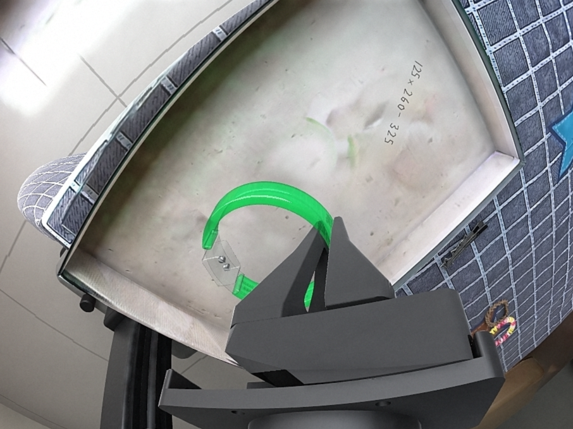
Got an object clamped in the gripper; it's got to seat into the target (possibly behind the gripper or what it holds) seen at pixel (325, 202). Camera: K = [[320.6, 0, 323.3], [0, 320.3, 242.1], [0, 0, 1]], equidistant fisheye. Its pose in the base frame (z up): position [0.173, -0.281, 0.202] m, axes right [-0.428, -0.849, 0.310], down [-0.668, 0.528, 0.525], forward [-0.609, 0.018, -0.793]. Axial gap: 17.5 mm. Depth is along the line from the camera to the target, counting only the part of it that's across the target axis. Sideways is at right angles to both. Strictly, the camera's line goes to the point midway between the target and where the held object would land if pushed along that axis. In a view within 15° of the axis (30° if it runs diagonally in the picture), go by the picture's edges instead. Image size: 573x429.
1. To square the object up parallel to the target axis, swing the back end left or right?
right
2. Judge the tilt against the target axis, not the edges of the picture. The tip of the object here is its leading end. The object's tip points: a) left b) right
b
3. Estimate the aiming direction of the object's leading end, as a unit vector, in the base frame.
[-0.07, -0.33, -0.94]
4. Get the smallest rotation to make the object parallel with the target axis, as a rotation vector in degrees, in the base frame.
[20, -4, 0]
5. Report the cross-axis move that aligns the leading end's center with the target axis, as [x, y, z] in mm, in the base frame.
[-5.6, -36.7, 0.0]
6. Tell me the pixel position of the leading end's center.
(274, 244)
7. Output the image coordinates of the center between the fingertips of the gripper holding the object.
(331, 227)
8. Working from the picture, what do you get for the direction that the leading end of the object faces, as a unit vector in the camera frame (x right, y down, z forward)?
[0.03, -0.62, 0.78]
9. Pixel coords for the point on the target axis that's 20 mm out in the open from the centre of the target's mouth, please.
(337, 218)
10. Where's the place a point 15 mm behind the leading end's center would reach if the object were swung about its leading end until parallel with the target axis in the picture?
(279, 259)
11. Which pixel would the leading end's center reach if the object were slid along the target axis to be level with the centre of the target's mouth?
(269, 228)
